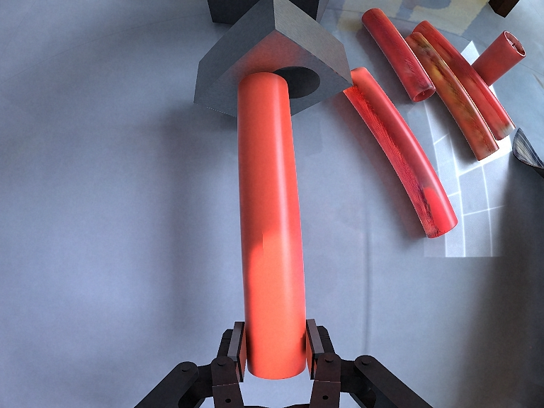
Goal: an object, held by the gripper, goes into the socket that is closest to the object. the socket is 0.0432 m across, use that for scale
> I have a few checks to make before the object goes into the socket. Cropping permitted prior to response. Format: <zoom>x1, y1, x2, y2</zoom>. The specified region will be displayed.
<zoom>110, 0, 400, 290</zoom>
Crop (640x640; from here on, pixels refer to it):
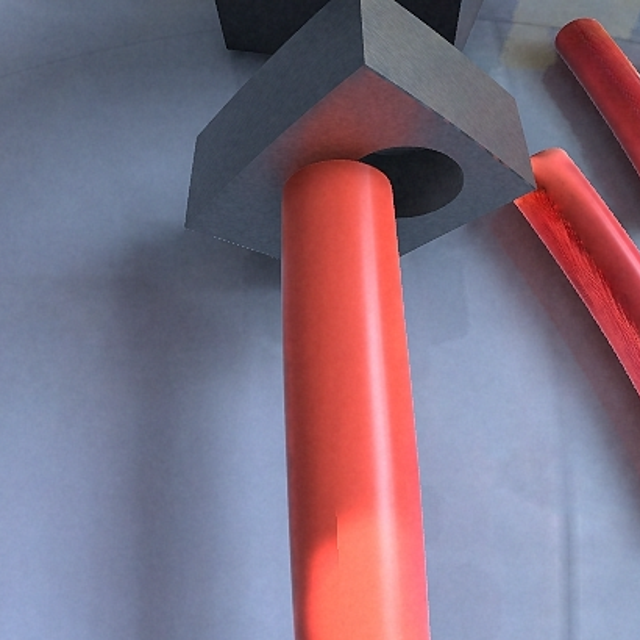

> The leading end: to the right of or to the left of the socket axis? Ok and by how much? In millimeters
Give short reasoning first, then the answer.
Leading end at [337, 192], socket at [403, 184]
Gap along the axis ≈ 3.0 mm
Pushed straight in, it lands at [337, 185]
Its miss has a component of 66.2 px to the left
Scale that way ≈ 2.85 px/mm
Offset = 66.2 / 2.85 = 23.2 mm
So: 23.2 mm left

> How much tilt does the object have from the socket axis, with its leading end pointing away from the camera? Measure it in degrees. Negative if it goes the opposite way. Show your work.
Leading end at [337, 192]
50 mm back along its center line: [341, 320]
If it were straight, that would be at [340, 320]
The difference has a component of 0.2 px nearer to the camera
At about 1.31 px/mm, that's 0.2 / 1.31 = 0.2 mm
Its back end leans asin(0.2 / 50) = 0° that way
So: 0

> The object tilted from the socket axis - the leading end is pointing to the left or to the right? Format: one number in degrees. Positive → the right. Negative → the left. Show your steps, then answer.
Leading end at [337, 192]
50 mm back along its center line: [341, 320]
If it were straight, that would be at [340, 320]
The difference has a component of 1.7 px to the right
At about 3.19 px/mm, that's 1.7 / 3.19 = 0.5 mm
Its back end leans asin(0.5 / 50) = 1° that way, so its leading end points to the left
So: -1

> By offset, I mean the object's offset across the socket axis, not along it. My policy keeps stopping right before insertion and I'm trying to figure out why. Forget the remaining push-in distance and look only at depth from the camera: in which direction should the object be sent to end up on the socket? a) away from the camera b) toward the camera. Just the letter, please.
a

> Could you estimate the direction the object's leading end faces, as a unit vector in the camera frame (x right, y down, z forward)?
[-0.04, -0.98, 0.19]
